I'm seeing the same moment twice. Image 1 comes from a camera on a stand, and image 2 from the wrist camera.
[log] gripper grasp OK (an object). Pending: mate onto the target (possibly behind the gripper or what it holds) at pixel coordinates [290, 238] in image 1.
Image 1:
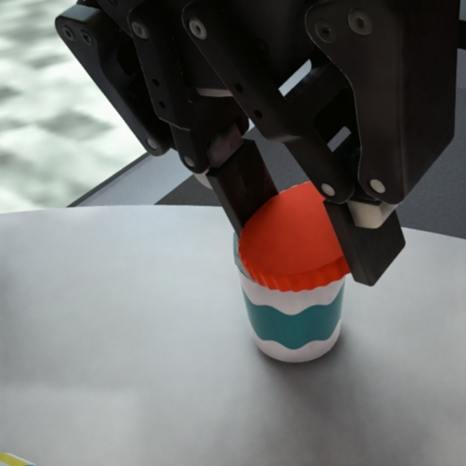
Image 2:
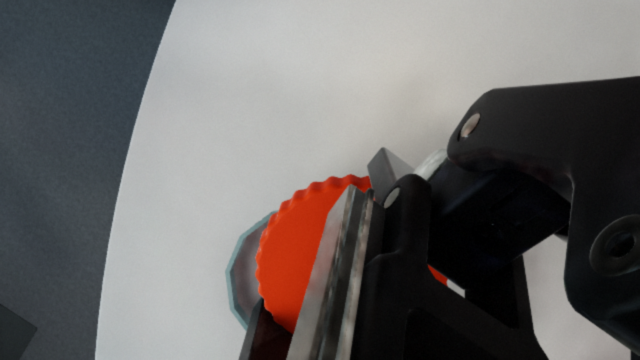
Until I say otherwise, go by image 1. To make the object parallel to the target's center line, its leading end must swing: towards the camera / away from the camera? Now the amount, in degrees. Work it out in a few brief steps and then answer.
Leading end at (311, 240)
10 mm back along its center line: (302, 219)
If it were straight, that would be at (311, 218)
The difference has a component of 0.0 px away from the camera
At about 1.77 px/mm, that's 0.0 / 1.77 = 0.0 mm
Its tail end leans asin(0.0 / 10) = 0° that way
Answer: 0°
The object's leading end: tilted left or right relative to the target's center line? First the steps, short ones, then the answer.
Leading end at (311, 240)
10 mm back along its center line: (302, 219)
If it were straight, that would be at (311, 218)
The difference has a component of 8.3 px left
At about 2.89 px/mm, that's 8.3 / 2.89 = 2.9 mm
Its tail end leans asin(2.9 / 10) = 17° that way, so its leading end points right
Answer: right
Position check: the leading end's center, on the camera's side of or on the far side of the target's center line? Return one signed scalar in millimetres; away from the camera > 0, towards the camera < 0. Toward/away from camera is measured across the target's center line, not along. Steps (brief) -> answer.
Image 1: leading end at (311, 240), target at (290, 238)
Image 2: leading end at (351, 261), target at (299, 282)
Let g be the gap along the axis, d the offset away from image 1's camera, and s the offset to the right in image 1
s ≈ 8.0 mm
In image 1 it looks -1.1 mm out along the axis: 0.77 g + 0.64 d - 0.01 s = -1.1
In image 2 it looks 11.4 mm across the axis (right is positive): -0.91 d - 0.42 s = 11.4
Solving: g = 12.2 mm, d = -16.2 mm
Answer: -16.2
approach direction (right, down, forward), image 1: [0.10, 0.77, 0.63]
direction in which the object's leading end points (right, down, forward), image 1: [0.38, 0.73, 0.57]
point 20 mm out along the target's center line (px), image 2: (292, 301)
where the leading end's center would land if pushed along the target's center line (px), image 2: (351, 253)
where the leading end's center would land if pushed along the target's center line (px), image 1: (312, 265)
